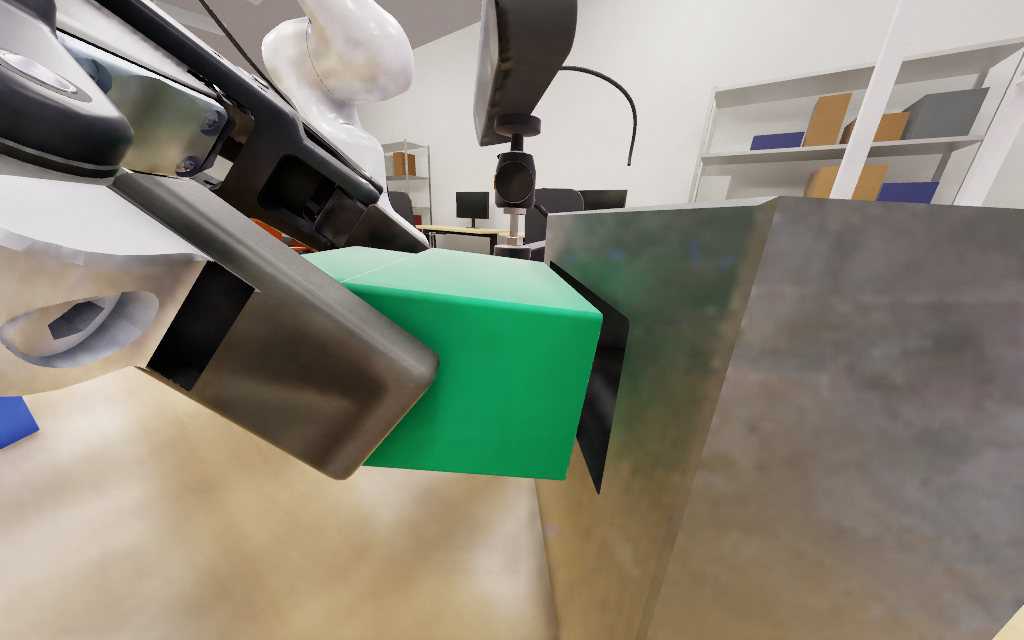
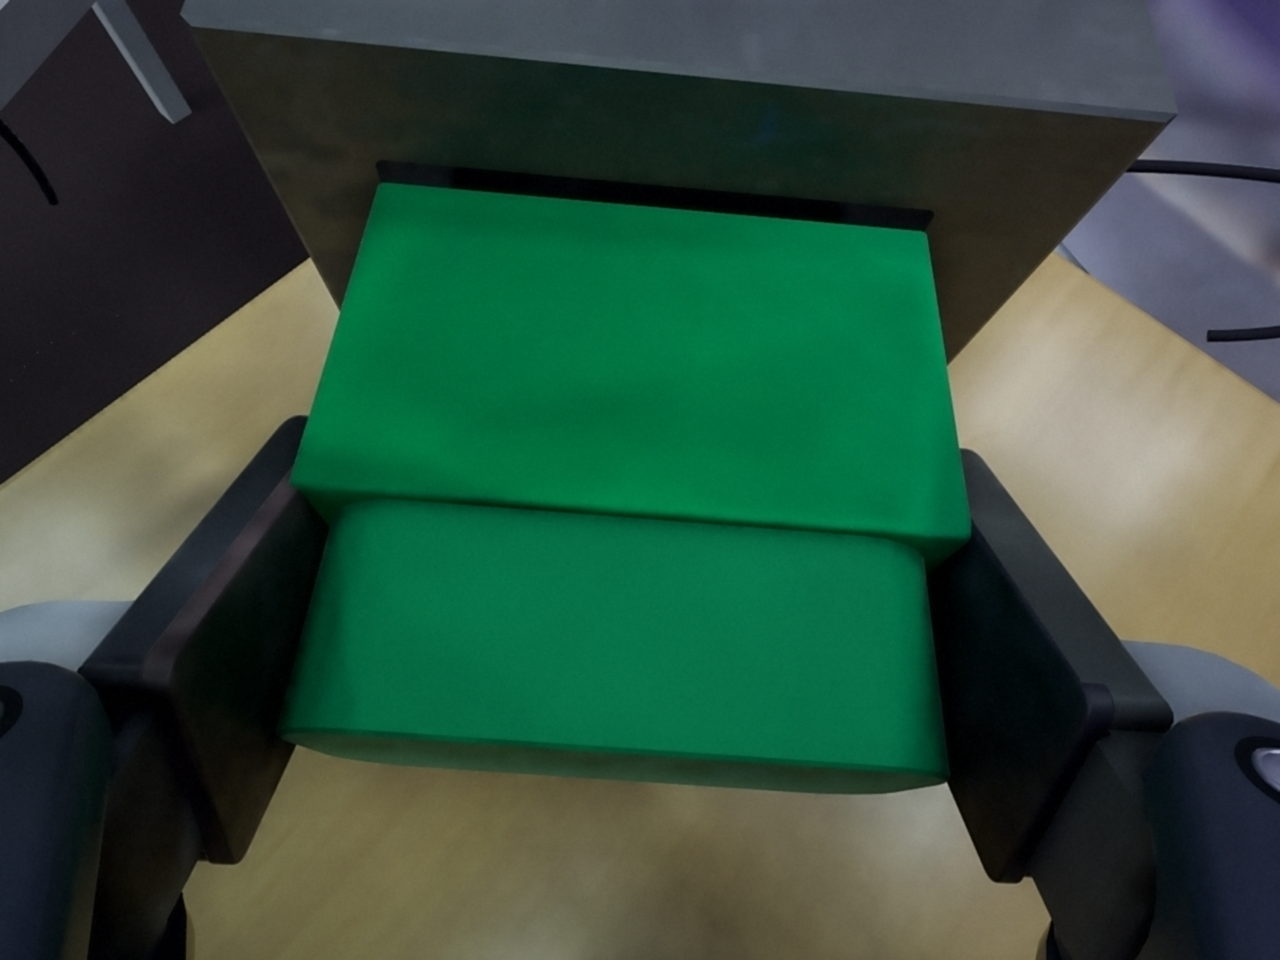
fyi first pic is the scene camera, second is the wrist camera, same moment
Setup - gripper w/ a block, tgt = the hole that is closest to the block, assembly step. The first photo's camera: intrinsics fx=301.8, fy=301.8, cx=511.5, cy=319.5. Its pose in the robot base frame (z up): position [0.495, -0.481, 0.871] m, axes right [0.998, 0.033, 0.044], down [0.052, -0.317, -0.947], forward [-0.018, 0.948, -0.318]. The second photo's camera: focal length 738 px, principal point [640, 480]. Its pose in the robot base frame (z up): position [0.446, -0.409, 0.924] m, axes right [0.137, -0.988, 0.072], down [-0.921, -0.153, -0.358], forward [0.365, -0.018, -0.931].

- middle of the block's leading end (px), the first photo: [550, 337]
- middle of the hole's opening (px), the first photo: [566, 340]
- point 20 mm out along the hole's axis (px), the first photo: [489, 338]
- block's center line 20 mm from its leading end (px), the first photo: [473, 328]
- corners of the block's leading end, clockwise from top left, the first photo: [543, 261], [604, 315], [564, 483], [529, 345]
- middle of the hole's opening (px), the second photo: [648, 274]
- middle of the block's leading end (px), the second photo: [646, 297]
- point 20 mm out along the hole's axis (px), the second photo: [641, 407]
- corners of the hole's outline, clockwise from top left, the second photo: [372, 159], [937, 210], [844, 356], [429, 323]
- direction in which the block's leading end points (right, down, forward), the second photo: [0.06, -0.89, 0.45]
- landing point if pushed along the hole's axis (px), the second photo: [647, 270]
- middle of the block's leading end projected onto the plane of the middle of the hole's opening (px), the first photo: [566, 337]
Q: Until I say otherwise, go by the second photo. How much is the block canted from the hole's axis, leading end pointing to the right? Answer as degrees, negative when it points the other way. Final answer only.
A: 1
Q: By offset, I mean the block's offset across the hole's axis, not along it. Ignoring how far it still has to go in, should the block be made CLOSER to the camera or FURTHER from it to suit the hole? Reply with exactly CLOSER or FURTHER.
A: FURTHER
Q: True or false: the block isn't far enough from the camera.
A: True
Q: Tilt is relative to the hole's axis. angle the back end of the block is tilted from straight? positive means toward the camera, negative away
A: +5°
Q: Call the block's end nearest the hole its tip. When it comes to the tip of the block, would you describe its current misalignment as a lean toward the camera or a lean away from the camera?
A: Away
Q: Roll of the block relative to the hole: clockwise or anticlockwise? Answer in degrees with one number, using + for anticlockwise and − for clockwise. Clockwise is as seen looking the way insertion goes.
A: 1
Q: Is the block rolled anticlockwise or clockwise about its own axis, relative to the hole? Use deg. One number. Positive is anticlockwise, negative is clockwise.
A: 1
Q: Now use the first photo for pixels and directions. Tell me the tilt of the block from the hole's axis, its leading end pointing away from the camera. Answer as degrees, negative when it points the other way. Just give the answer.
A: 1
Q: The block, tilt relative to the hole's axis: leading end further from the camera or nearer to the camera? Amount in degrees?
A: further, 1 degree
